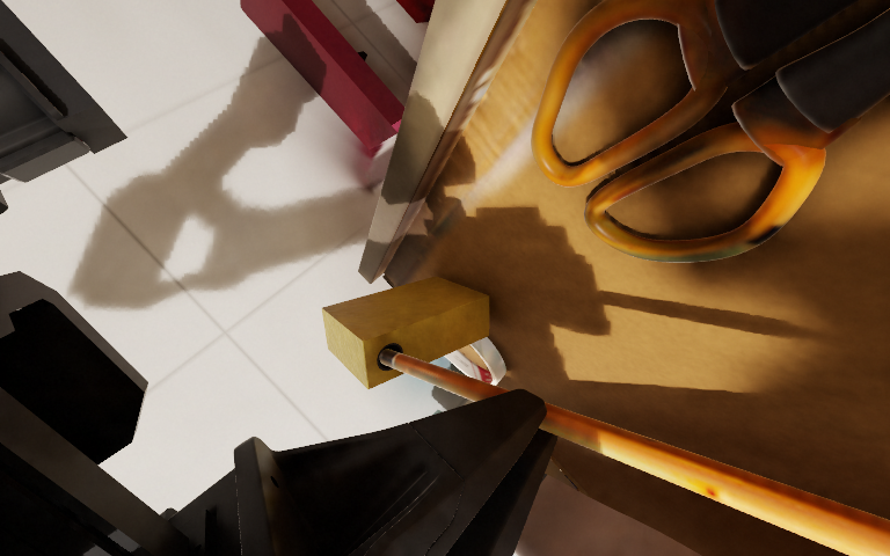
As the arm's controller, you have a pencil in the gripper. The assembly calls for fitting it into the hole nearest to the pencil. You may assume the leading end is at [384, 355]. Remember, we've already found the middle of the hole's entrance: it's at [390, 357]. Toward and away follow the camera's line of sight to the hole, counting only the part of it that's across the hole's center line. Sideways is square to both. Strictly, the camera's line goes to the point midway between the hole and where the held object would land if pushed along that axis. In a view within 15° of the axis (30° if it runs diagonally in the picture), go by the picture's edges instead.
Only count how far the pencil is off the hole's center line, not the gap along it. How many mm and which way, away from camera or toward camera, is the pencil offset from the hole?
6 mm toward the camera.
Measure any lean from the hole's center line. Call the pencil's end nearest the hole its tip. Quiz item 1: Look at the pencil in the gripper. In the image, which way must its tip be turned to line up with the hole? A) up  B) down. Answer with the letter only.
A
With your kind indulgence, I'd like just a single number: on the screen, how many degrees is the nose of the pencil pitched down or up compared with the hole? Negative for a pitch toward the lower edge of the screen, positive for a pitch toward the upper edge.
-10°
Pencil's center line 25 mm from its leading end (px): [415, 367]
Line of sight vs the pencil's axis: 35°
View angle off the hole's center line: 40°
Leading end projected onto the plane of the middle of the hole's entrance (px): [381, 353]
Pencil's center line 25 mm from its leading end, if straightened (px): [413, 378]
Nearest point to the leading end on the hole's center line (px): [393, 359]
